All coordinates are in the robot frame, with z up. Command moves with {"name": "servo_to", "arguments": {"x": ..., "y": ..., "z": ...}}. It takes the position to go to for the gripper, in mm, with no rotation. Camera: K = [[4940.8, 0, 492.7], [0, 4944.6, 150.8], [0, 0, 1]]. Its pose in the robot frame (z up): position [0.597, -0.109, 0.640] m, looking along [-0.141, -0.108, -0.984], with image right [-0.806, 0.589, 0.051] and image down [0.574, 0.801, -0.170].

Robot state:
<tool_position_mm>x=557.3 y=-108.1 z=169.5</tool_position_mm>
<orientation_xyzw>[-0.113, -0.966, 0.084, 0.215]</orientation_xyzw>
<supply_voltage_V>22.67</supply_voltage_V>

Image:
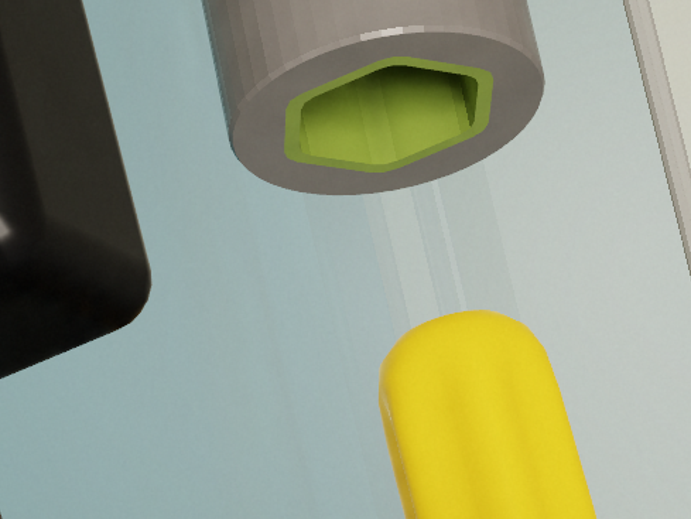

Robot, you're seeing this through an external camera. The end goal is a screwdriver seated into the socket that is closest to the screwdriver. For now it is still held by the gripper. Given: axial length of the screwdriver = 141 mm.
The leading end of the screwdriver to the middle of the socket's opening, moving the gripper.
{"name": "servo_to", "arguments": {"x": 548.6, "y": -129.6, "z": 159.9}}

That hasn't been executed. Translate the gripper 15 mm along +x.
{"name": "servo_to", "arguments": {"x": 572.3, "y": -108.1, "z": 169.5}}
